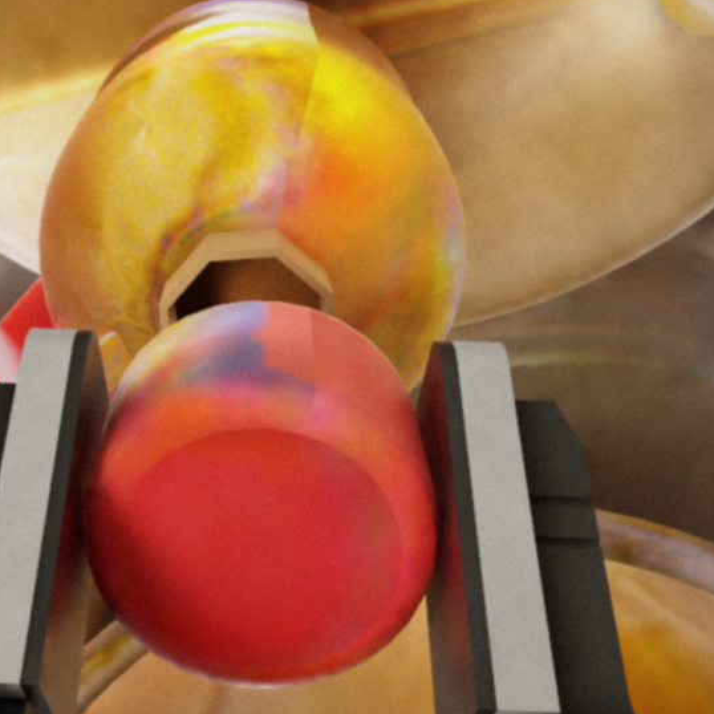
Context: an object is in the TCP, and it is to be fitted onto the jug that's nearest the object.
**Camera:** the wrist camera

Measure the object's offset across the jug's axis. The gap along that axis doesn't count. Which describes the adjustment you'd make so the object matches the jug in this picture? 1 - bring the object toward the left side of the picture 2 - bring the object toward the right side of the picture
1
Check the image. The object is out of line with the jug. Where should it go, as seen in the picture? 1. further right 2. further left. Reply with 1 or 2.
2
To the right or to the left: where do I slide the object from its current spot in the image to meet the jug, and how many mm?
To the left, 2 mm
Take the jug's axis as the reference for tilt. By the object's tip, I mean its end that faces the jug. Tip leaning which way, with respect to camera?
Toward the camera.
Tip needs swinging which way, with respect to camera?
Away from the camera.
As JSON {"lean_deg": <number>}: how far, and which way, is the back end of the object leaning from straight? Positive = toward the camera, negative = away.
{"lean_deg": -9}
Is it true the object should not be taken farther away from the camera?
No
